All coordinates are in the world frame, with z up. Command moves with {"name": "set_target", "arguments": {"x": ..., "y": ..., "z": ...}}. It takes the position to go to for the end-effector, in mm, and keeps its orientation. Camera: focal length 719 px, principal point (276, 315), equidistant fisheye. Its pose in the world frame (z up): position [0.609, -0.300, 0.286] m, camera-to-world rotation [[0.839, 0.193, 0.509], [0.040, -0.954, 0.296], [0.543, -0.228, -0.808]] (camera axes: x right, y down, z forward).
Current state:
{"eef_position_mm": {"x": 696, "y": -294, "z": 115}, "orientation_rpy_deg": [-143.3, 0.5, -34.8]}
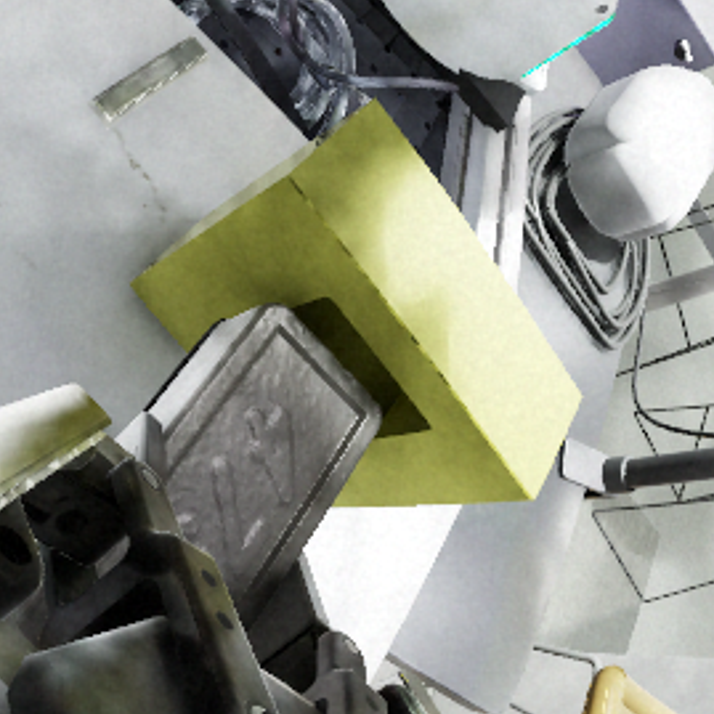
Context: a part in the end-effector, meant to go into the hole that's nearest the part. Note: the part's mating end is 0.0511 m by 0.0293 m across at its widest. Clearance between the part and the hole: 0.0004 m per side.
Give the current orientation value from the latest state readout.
[-143.3, 0.5, -34.8]

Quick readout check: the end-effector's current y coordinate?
-294
